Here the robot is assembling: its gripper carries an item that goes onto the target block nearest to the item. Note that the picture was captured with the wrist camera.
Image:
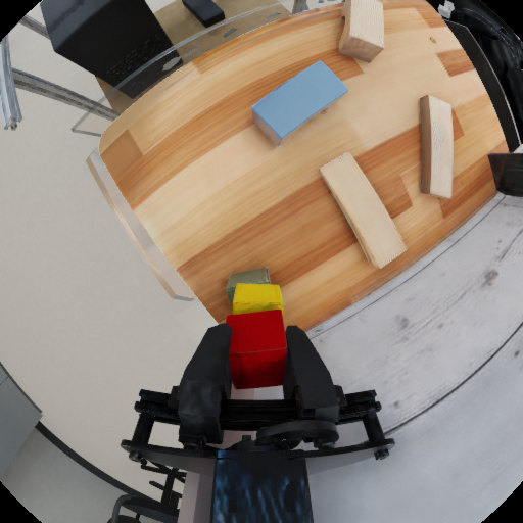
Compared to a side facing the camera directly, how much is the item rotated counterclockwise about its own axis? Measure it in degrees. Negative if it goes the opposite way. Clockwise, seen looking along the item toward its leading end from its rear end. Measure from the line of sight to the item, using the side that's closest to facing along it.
+8.1

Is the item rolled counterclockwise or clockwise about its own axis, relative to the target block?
Counterclockwise

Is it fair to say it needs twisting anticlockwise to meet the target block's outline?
No

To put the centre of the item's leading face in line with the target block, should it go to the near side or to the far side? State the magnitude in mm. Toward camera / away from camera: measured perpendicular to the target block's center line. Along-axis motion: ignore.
0 mm

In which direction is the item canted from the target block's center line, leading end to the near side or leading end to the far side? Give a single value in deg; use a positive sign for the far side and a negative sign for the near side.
-8.1

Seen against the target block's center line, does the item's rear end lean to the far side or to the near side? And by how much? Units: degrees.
8.1° to the far side

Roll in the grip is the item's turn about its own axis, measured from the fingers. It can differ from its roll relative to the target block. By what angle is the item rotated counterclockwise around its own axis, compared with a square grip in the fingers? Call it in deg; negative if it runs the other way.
+9.6

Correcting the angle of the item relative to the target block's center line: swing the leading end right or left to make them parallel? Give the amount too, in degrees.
0.3° right
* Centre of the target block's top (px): (257, 325)
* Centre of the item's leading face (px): (257, 331)
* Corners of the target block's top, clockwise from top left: (232, 301), (284, 303), (280, 345), (232, 343)
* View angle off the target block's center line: 32.4°
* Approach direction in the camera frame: [-0.02, -0.29, 0.96]
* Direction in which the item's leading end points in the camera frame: [-0.02, -0.42, 0.91]
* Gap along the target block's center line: 6 mm
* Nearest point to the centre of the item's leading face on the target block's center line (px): (257, 330)
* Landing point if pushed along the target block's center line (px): (257, 325)
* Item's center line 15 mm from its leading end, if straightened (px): (257, 347)
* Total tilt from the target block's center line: 8.1°
